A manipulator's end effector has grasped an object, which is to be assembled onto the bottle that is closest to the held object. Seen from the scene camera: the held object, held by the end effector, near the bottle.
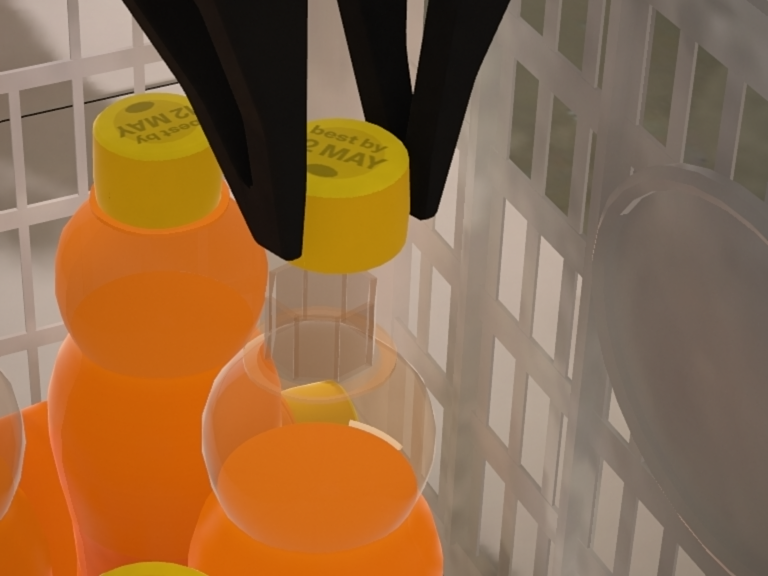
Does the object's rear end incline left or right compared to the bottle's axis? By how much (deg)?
1 degree left
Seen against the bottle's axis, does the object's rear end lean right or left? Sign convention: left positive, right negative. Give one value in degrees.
1
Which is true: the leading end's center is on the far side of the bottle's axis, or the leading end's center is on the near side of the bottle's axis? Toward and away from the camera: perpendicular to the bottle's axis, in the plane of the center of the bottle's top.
far side
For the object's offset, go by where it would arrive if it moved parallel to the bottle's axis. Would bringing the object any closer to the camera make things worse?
No
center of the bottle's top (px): (321, 287)
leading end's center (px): (337, 233)
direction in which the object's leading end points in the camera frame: [-0.01, 0.81, 0.59]
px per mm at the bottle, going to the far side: 2.9
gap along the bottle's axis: 8 mm
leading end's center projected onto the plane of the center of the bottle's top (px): (336, 266)
